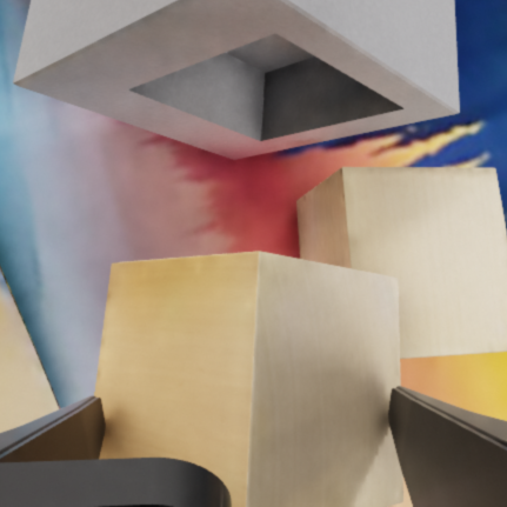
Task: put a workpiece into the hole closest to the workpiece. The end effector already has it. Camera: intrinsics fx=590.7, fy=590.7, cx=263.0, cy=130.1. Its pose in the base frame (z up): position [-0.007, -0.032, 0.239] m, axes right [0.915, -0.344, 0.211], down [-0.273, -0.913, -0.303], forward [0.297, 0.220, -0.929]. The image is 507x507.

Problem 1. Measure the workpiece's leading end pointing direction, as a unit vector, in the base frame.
[0.40, 0.92, -0.01]

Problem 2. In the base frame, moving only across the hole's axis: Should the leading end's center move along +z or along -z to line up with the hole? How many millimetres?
+z, 6 mm

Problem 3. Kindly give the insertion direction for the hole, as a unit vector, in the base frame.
[0.41, 0.91, 0.00]

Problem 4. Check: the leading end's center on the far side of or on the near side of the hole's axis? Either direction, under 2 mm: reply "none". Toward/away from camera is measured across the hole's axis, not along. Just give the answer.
far side

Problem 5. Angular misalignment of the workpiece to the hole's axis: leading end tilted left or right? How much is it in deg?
left, 1°

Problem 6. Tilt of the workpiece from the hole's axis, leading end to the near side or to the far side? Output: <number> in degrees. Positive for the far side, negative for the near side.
0
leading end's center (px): (254, 269)
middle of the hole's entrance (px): (266, 99)
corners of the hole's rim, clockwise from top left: (127, 89), (275, 33), (404, 108), (260, 141)
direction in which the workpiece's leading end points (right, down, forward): [0.05, -0.94, 0.33]
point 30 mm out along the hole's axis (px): (260, 195)
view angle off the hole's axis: 68°
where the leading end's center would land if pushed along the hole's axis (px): (265, 106)
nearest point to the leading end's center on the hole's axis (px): (255, 267)
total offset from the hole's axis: 6 mm
